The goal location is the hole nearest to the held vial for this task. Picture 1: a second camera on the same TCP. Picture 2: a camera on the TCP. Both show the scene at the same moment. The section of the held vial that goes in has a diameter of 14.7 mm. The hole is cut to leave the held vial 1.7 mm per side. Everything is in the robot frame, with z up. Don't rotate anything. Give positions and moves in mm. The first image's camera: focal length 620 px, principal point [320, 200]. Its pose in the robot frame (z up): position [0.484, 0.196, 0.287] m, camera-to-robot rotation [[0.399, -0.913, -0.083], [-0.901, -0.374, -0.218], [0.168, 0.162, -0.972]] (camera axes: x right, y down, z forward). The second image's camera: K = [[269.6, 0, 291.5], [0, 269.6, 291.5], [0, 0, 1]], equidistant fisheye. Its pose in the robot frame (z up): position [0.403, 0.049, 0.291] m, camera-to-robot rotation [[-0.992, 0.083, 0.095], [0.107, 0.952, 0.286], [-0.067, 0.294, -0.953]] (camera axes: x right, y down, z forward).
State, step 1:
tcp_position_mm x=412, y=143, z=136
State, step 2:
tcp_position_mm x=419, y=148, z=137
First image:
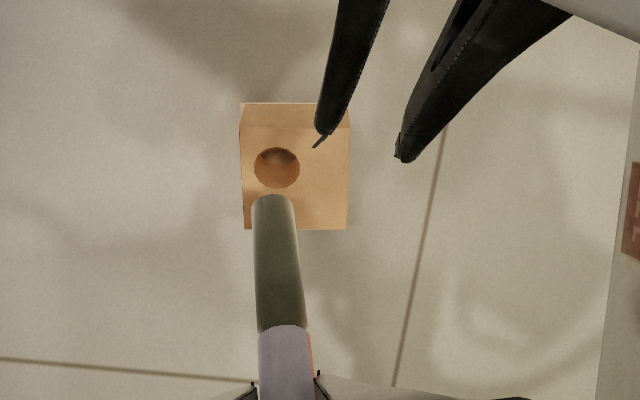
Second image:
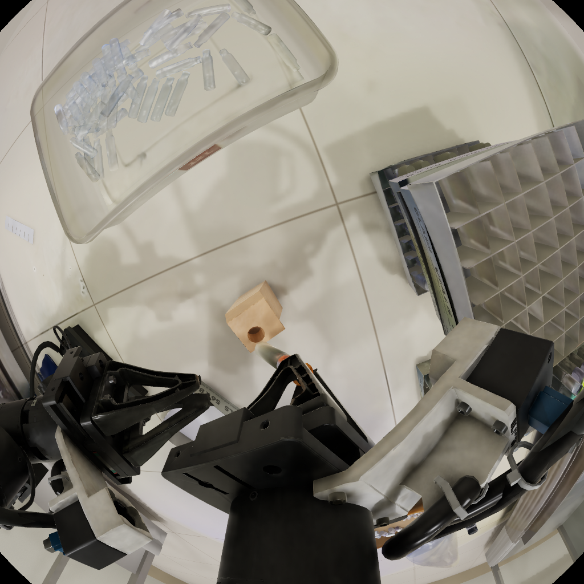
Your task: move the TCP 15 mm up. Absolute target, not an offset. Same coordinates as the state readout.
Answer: x=419, y=148, z=152
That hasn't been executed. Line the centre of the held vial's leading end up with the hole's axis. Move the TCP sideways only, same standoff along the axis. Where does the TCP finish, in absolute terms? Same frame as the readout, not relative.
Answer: x=419, y=148, z=137
